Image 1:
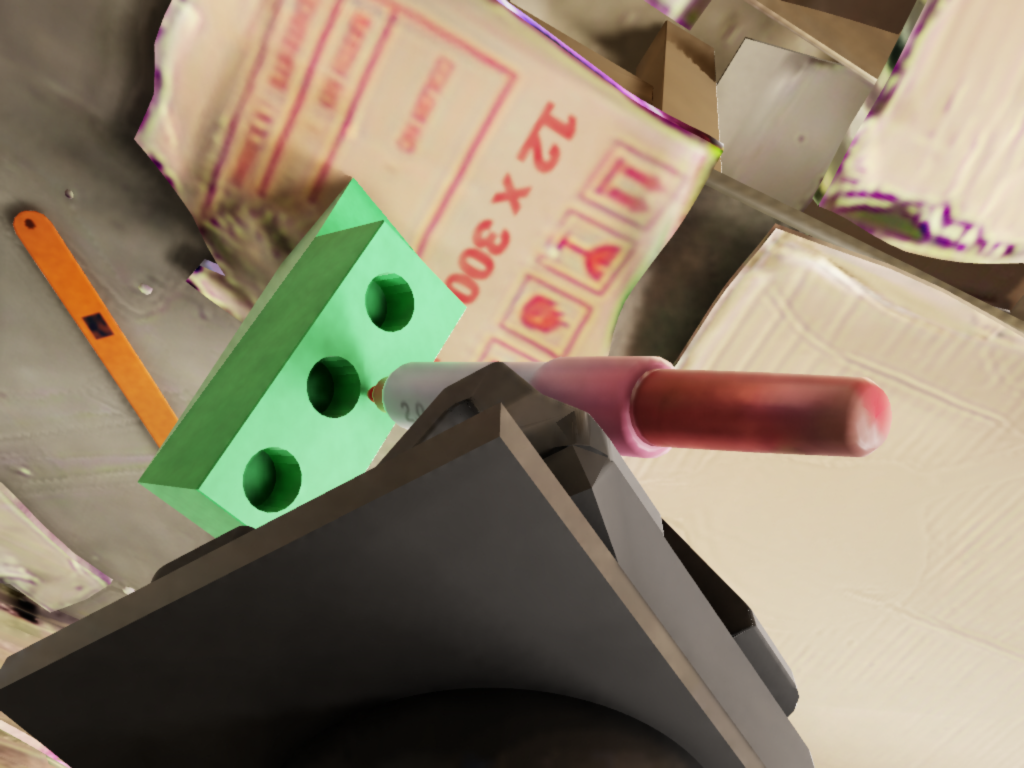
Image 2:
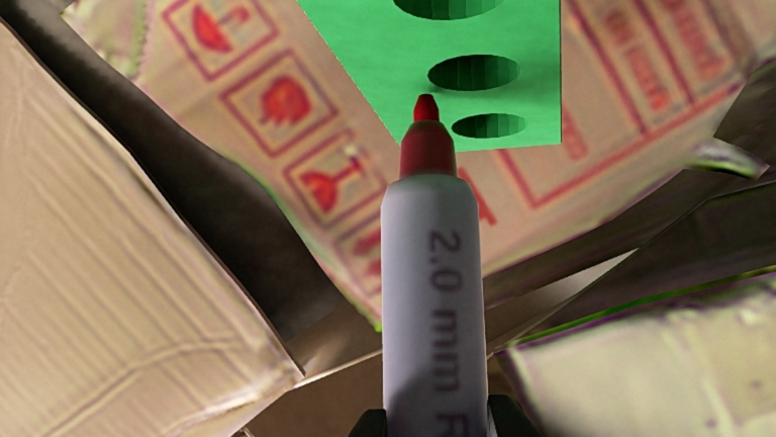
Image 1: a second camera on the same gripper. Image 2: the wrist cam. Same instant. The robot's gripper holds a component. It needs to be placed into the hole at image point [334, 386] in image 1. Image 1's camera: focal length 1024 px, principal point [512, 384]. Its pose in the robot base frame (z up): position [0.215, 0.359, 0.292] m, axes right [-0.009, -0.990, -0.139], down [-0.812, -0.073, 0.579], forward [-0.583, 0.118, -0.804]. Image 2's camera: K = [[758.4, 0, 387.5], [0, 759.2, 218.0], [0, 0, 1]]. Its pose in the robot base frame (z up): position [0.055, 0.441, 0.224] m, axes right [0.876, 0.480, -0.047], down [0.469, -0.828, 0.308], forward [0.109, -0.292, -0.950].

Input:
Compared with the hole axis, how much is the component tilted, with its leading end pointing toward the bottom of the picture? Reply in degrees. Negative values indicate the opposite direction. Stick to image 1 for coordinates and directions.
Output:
-2.1
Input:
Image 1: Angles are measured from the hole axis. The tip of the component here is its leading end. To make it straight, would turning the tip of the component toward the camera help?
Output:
Yes
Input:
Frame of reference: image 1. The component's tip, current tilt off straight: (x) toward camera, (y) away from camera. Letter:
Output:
y
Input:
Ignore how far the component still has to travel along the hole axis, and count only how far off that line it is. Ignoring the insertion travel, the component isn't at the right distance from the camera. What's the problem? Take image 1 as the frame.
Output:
It's too far from the camera.
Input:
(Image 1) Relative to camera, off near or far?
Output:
Far
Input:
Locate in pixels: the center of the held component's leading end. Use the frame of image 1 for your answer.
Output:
[370, 393]
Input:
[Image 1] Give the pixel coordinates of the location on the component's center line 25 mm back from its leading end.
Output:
[426, 396]
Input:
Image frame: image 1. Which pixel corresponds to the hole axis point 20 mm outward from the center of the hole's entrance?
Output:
[380, 385]
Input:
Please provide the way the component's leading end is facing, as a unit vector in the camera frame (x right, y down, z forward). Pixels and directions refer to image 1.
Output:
[-0.62, -0.02, 0.78]
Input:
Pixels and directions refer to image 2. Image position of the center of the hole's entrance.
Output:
[473, 73]
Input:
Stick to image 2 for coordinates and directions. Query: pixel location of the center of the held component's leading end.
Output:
[425, 94]
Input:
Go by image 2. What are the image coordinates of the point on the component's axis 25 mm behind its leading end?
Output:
[430, 235]
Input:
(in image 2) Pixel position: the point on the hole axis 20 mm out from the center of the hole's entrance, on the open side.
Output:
[478, 192]
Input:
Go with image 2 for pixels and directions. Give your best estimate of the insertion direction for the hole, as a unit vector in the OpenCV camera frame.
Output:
[-0.01, -0.98, 0.21]
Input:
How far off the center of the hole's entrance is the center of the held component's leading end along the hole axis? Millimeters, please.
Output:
1 mm
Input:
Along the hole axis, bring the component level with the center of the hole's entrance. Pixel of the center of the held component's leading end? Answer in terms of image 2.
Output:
[425, 89]
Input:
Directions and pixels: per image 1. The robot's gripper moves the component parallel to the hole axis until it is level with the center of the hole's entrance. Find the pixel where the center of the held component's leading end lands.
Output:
[368, 394]
